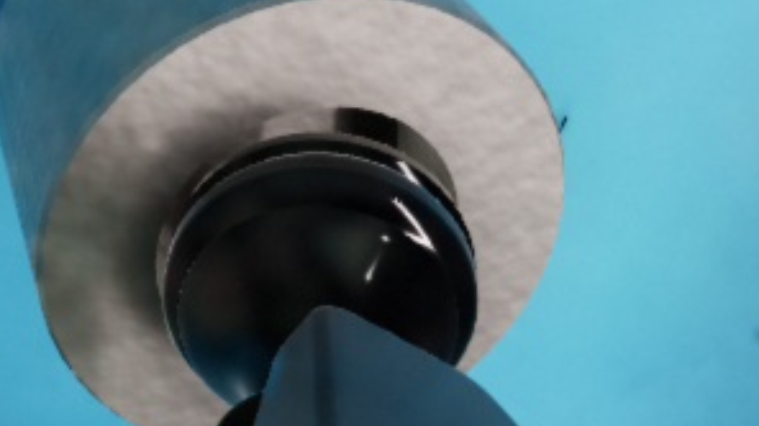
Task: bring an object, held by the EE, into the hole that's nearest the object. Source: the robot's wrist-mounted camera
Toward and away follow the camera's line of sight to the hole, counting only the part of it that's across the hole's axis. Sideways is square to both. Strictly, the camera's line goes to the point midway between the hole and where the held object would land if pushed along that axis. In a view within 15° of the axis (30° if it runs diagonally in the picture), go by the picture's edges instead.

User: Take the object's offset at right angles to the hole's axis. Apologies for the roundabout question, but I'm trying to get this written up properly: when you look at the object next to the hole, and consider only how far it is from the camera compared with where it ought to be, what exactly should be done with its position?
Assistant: Move it farther from the camera
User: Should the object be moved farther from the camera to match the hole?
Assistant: Yes
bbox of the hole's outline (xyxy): [156, 106, 458, 371]
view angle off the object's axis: 34°
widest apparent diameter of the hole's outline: 315 px
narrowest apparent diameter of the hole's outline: 248 px
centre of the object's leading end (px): (320, 256)
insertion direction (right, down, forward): [-0.20, -0.53, 0.83]
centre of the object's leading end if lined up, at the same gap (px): (324, 275)
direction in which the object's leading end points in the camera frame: [0.14, -0.54, 0.83]
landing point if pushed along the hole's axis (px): (304, 228)
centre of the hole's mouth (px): (309, 246)
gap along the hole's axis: 4 mm
